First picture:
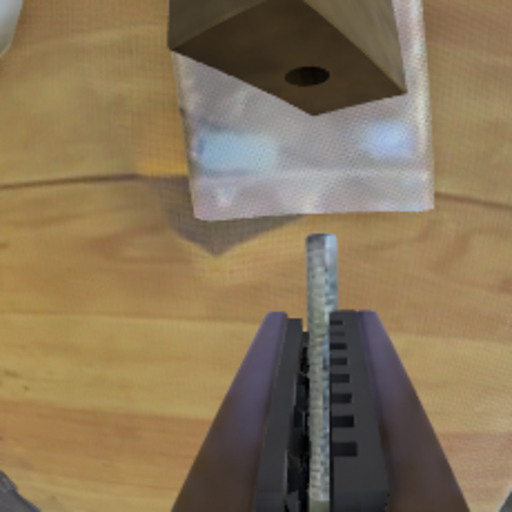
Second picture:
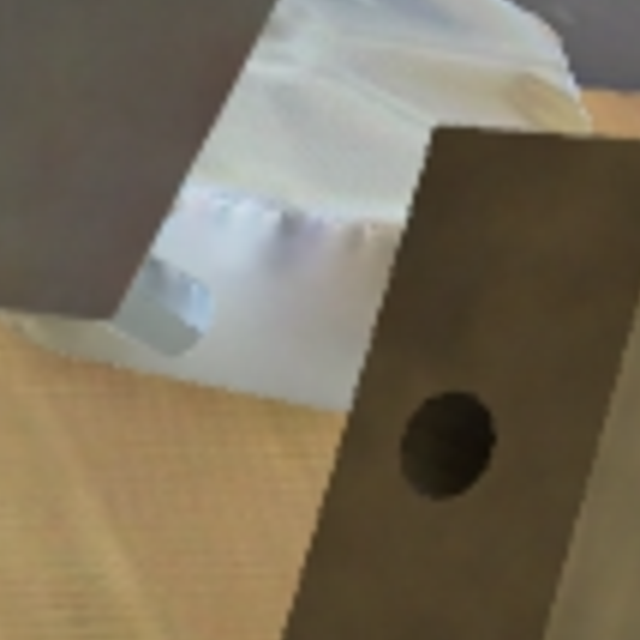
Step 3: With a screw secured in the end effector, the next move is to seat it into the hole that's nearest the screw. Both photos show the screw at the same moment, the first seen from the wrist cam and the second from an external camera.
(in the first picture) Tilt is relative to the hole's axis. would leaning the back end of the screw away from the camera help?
yes

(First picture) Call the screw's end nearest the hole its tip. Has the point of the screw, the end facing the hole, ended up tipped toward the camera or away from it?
Away from it

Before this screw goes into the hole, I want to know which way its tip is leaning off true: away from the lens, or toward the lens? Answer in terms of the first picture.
Away from the lens

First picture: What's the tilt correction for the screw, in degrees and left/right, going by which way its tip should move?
3° left
